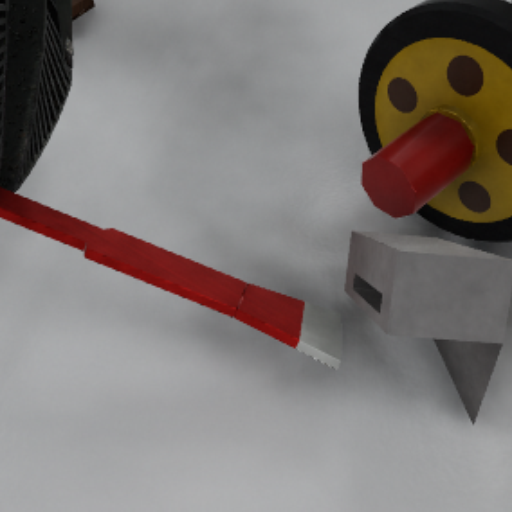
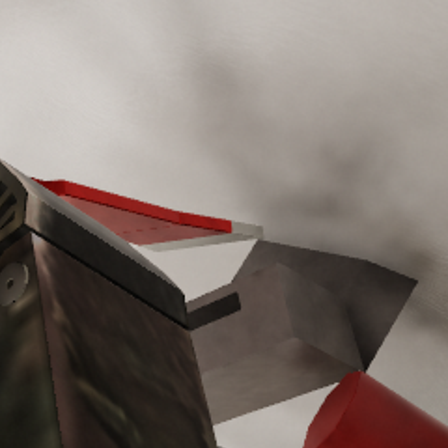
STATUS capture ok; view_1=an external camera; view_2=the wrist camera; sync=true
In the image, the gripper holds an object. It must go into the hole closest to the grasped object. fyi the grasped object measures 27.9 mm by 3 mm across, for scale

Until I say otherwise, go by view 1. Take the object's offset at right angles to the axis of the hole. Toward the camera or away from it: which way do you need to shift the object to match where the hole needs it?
Toward
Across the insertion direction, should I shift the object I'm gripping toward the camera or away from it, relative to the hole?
I should shift it toward the camera.
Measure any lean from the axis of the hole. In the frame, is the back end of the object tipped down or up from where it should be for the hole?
up
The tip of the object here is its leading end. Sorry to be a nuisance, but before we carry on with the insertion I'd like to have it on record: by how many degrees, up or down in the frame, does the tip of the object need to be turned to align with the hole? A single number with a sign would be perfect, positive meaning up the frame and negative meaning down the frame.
+18°
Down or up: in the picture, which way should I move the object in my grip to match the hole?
up
